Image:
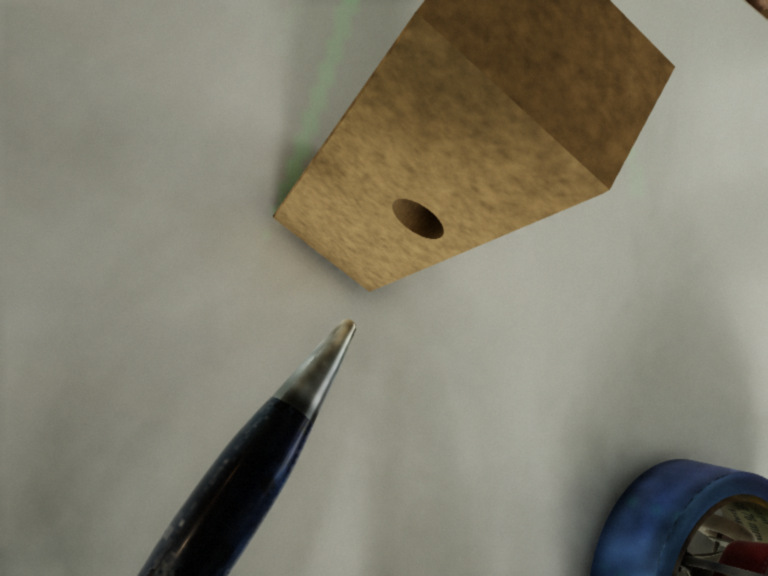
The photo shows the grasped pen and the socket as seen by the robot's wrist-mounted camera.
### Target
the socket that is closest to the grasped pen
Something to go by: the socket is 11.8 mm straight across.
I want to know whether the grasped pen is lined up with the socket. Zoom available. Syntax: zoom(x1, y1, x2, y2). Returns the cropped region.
zoom(190, 170, 530, 510)
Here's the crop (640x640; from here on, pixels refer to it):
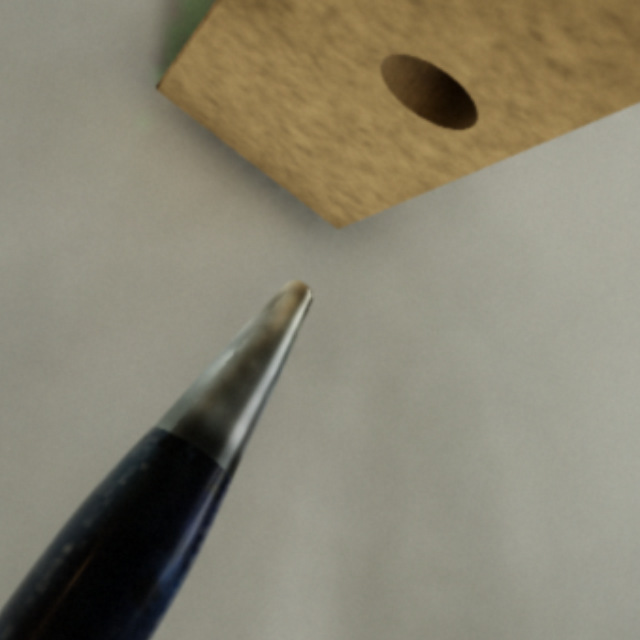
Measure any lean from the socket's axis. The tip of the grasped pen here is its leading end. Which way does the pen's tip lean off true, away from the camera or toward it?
Away
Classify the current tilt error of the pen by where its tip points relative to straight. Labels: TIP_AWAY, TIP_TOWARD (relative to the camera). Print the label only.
TIP_AWAY
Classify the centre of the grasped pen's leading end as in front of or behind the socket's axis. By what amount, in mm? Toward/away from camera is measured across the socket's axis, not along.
2.5 mm in front
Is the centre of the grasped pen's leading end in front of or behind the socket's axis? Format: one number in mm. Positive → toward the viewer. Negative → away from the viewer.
+2.5
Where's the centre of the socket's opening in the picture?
[428, 93]
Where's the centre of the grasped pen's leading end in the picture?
[302, 287]
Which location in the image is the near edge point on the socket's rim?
[443, 70]
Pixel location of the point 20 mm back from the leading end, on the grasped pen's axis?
[183, 465]
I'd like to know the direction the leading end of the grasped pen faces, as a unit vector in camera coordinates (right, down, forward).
[0.49, -0.75, 0.44]
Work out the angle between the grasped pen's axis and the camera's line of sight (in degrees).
69
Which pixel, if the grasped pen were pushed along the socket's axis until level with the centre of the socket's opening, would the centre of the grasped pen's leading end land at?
[437, 85]
